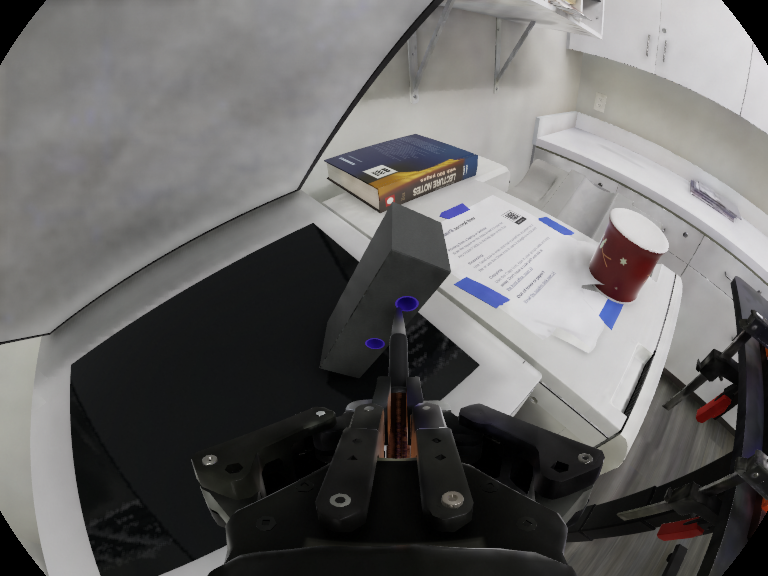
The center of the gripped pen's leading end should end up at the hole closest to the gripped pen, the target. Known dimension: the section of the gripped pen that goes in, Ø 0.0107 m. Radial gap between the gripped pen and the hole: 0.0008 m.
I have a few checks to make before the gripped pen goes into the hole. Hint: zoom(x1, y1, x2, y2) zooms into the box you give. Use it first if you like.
zoom(340, 270, 440, 370)
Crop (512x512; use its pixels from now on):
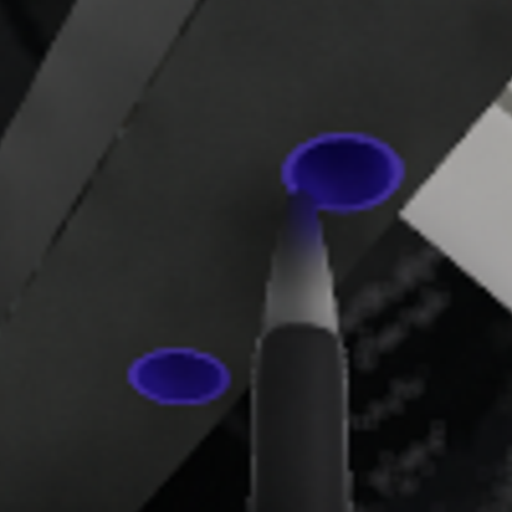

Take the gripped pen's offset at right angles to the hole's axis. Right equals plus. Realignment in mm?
5.2 mm

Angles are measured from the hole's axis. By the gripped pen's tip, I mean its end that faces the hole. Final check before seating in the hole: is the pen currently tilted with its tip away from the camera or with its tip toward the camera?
It is tilted with its tip 10° toward the camera.

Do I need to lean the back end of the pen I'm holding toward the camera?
Yes.
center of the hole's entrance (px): [342, 173]
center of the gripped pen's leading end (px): [299, 198]
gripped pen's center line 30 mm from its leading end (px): [300, 429]
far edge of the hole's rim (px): [342, 206]
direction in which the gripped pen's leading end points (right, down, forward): [0.02, -0.83, 0.56]
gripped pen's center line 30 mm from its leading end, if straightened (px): [300, 407]
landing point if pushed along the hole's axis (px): [299, 183]
